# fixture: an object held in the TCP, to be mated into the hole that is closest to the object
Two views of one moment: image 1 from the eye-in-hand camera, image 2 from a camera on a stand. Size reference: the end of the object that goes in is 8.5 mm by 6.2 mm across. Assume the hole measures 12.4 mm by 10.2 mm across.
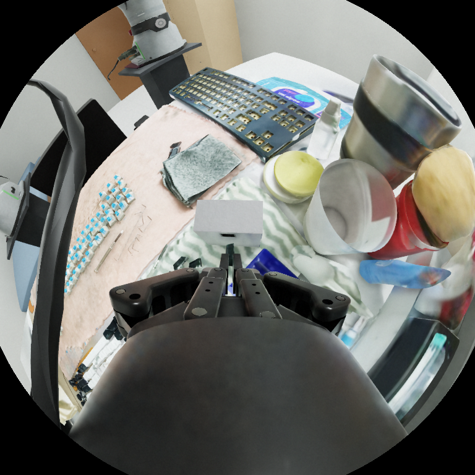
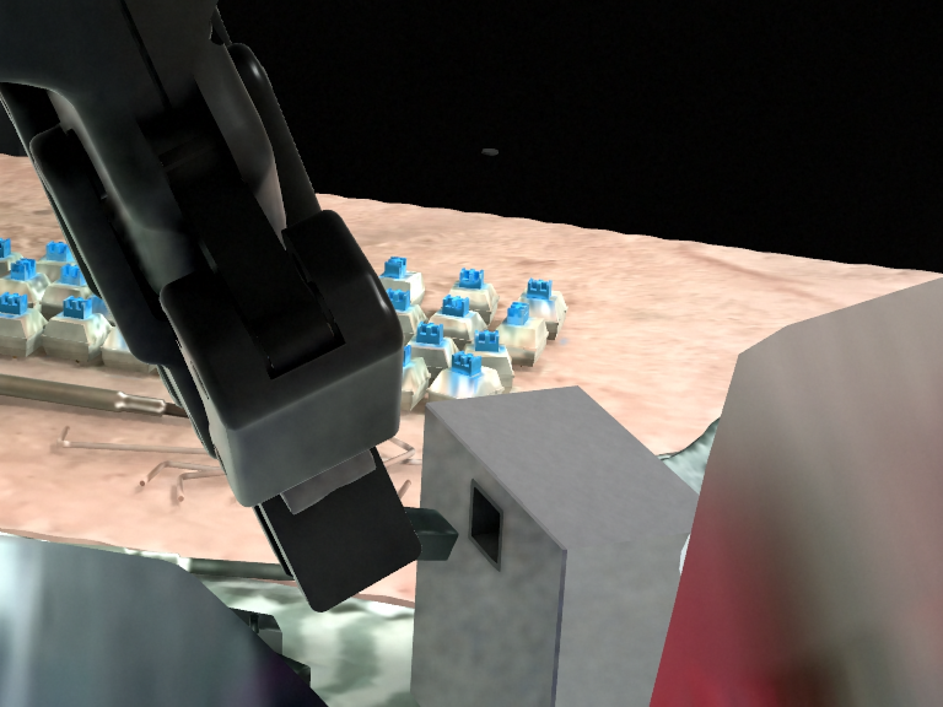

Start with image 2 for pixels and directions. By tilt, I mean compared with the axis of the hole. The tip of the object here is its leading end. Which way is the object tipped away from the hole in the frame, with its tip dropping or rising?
dropping

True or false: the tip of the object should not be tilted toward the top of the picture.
False

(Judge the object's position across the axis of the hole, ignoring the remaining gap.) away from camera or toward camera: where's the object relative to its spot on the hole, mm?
toward camera, 3.2 mm

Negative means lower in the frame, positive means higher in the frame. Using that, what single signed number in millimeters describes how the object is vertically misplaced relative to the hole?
-1.7 mm

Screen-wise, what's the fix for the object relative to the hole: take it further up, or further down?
Take it further up on the screen.

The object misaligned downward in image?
Yes

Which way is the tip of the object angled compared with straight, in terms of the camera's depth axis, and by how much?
Away from the camera, 8°

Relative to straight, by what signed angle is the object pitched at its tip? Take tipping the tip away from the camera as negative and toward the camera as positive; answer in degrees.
-8°

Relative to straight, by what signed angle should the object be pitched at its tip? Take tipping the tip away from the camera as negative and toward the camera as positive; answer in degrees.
+8°

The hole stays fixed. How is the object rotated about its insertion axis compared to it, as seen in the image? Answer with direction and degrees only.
clockwise 15 degrees

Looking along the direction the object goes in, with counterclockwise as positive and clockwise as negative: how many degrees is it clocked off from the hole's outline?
-15°

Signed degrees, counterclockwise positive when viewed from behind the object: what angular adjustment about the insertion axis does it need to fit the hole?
+15

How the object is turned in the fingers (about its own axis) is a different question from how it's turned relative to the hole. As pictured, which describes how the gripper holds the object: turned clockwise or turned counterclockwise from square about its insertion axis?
It's held turned clockwise from square.

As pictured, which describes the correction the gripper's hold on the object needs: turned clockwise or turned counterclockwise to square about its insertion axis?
It needs to be turned counterclockwise.
